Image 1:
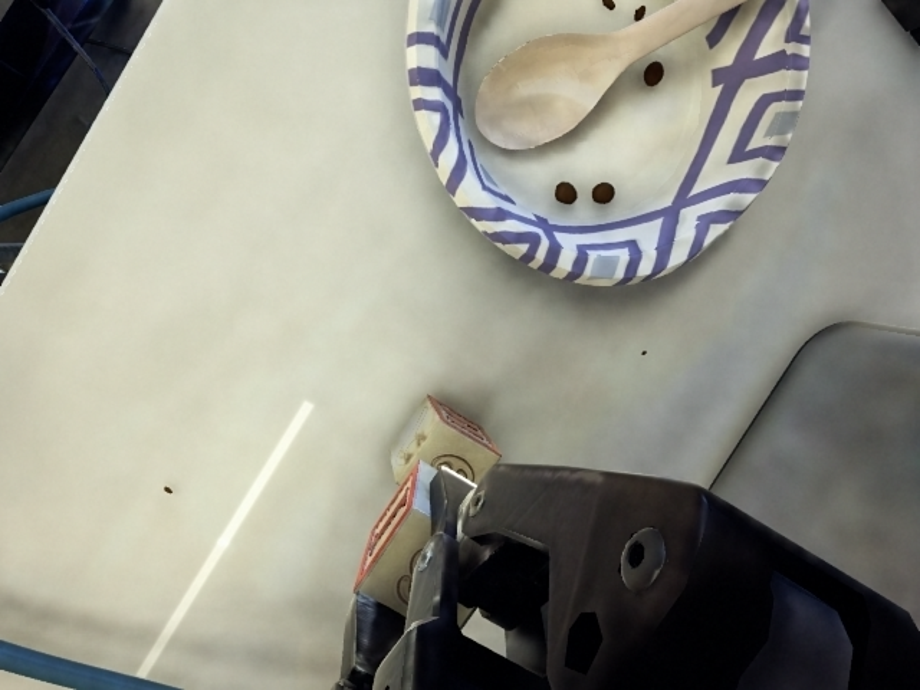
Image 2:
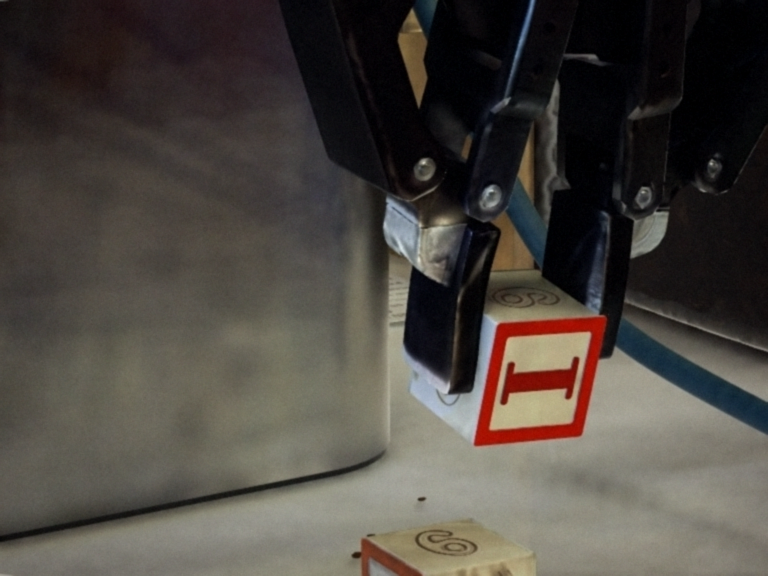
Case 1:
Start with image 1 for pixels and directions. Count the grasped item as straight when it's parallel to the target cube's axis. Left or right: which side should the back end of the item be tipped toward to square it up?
Right
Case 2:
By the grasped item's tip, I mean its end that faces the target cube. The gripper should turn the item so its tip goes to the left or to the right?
So the tip goes to the left.
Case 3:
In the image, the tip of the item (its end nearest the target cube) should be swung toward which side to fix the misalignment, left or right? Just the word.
left
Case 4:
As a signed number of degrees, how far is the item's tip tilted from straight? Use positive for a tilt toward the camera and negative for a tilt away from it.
-5°
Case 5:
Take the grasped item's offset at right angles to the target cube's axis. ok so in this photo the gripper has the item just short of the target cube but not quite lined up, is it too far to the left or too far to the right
too far to the left
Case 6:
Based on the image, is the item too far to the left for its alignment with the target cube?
Yes
